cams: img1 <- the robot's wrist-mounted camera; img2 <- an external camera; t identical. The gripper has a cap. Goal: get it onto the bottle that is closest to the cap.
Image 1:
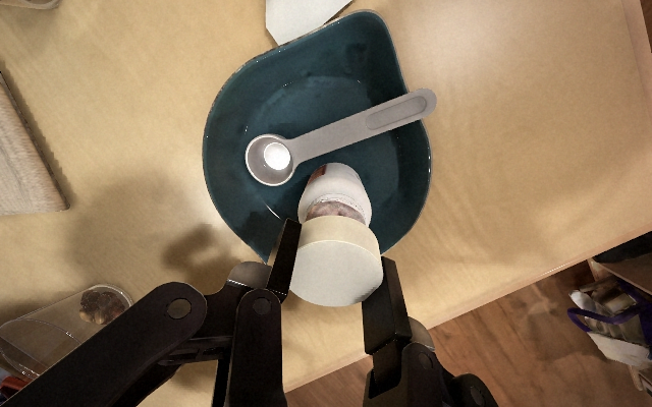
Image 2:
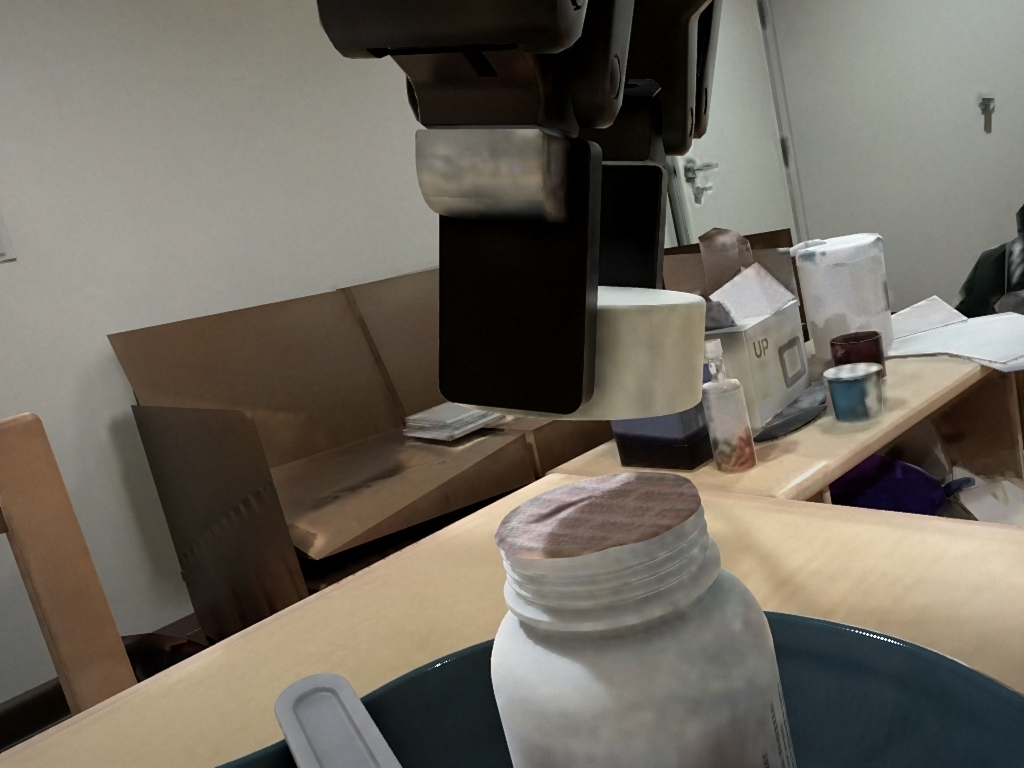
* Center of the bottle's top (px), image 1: x=333, y=231
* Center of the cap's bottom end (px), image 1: x=333, y=250
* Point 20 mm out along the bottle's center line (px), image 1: x=333, y=249
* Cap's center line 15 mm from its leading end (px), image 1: x=332, y=275
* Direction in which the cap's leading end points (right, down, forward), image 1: [0.05, -0.56, 0.83]
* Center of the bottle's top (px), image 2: x=597, y=509
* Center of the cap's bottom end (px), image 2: x=569, y=392
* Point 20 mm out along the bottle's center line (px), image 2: x=573, y=400
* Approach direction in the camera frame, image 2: [0.23, 0.96, 0.19]
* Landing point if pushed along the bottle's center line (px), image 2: x=595, y=510
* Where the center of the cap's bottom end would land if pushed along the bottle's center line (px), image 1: x=333, y=230

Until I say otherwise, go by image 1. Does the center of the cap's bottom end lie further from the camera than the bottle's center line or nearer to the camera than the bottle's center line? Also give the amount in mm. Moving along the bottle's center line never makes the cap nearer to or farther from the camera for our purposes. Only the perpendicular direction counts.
0 mm

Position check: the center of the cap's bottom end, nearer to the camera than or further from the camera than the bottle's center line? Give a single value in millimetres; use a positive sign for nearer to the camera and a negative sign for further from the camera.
0

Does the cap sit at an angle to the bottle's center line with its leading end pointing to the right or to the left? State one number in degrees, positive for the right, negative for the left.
1

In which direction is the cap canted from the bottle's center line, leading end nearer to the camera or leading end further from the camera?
Nearer

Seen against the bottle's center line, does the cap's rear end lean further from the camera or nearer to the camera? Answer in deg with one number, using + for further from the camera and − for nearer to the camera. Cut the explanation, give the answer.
14
